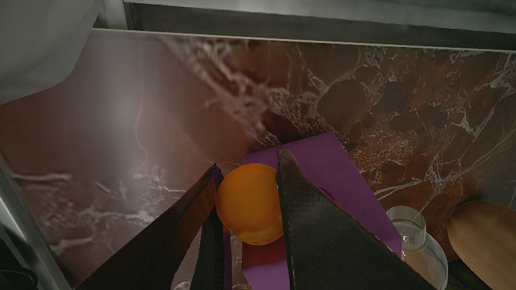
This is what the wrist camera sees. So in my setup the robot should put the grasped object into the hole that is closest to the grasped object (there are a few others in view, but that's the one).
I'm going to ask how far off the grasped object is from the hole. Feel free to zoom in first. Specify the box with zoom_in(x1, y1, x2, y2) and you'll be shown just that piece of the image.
zoom_in(140, 70, 360, 290)
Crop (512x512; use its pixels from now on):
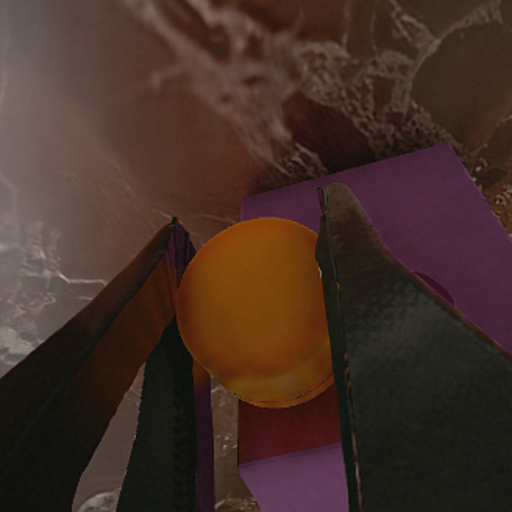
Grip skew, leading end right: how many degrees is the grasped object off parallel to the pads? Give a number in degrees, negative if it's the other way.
-1
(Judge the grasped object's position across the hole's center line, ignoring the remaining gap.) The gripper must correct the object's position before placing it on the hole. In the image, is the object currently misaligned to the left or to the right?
To the left
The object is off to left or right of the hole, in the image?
Left
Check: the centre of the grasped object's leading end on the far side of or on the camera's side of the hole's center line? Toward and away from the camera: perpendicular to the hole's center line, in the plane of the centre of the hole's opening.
Camera's side
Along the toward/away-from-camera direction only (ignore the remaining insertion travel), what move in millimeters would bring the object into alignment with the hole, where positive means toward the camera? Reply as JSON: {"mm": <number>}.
{"mm": -1}
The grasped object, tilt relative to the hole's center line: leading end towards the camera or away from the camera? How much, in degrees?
19° away
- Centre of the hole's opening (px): [378, 322]
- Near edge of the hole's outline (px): [407, 386]
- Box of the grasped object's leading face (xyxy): [206, 255, 358, 408]
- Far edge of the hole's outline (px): [355, 272]
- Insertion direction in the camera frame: [0.29, 0.81, 0.52]
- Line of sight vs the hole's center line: 42°
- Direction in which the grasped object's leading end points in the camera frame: [0.26, 0.58, 0.77]
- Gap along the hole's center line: 9 mm
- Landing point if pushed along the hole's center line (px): [292, 355]
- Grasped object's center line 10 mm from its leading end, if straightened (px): [264, 289]
